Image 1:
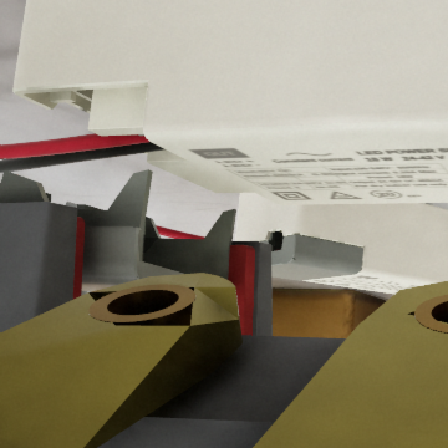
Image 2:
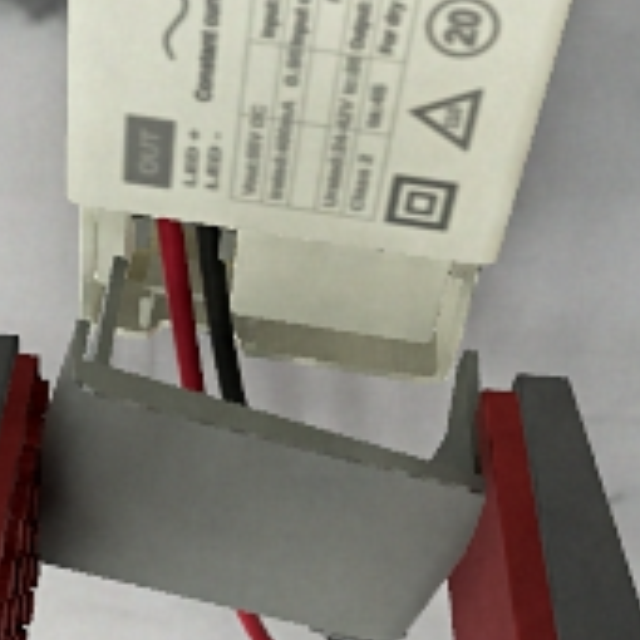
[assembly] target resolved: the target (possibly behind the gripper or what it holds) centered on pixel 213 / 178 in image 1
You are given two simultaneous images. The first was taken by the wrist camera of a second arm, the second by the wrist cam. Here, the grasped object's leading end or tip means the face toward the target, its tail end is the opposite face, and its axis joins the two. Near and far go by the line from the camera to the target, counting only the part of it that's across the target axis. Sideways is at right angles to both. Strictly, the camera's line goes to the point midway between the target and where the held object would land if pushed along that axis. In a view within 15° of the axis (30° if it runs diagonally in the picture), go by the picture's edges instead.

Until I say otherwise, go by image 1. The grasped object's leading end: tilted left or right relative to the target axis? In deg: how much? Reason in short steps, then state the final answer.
Leading end at [136, 191]
10 mm back along its center line: [132, 248]
If it were straight, that would be at [129, 247]
The difference has a component of 2.8 px right
At about 6.5 px/mm, that's 2.8 / 6.5 = 0.4 mm
Its tail end leans asin(0.4 / 10) = 2° that way, so its leading end points left
Final answer: left, 2°

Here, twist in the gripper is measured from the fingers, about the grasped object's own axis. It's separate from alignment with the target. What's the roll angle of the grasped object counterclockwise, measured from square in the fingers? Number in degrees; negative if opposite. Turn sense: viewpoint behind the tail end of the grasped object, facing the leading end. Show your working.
Across its leading end, its midline runs from [74, 189] to [199, 192]
Square in the fingers, that would run from [85, 192] to [191, 189]
So it's rolled about 13° clockwise
Final answer: -13

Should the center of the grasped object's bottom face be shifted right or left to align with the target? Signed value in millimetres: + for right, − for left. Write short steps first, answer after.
Leading end at [136, 191], target at [213, 178]
Gap along the axis ≈ 3.6 mm
Pushed straight on, it lands at [139, 170]
Its miss has a component of 74.5 px left
Scale that way ≈ 6.21 px/mm
Offset = 74.5 / 6.21 = 12.0 mm
Final answer: 12.0

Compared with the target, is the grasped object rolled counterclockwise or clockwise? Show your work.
Across its leading end, its midline runs from [74, 189] to [199, 192]
Matched to the target, that would run from [84, 192] to [191, 189]
So it's rolled about 12° clockwise
Final answer: clockwise

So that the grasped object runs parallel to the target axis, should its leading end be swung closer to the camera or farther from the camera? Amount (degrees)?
farther, 3°

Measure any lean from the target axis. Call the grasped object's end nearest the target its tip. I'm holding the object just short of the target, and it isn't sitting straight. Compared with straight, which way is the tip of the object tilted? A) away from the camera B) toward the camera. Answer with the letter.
B
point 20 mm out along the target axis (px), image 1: [201, 289]
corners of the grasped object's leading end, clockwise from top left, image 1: [3, 166], [148, 169], [236, 209], [128, 207]
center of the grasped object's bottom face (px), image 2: [263, 379]
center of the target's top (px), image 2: [338, 283]
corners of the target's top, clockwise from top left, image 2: [238, 216], [458, 249], [432, 347], [226, 315]
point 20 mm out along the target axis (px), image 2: [321, 444]
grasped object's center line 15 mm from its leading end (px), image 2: [256, 502]
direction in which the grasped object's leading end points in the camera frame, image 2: [0.08, -0.65, 0.76]
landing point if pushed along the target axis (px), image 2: [267, 353]

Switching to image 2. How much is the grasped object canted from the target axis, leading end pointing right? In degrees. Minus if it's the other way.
-4
